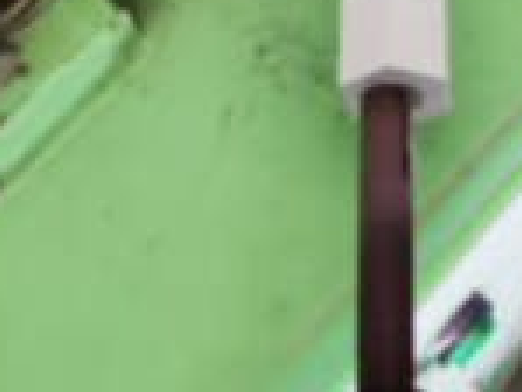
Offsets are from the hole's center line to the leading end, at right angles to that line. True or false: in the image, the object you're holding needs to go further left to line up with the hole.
False
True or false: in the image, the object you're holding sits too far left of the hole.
True
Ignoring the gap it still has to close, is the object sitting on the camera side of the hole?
Yes
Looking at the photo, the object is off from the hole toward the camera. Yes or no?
Yes
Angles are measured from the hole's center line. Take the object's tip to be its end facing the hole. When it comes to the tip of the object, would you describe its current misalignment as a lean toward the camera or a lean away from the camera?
Away
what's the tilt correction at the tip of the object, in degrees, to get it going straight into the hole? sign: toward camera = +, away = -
+4°
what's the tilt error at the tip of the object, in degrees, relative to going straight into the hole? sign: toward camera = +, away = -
-4°
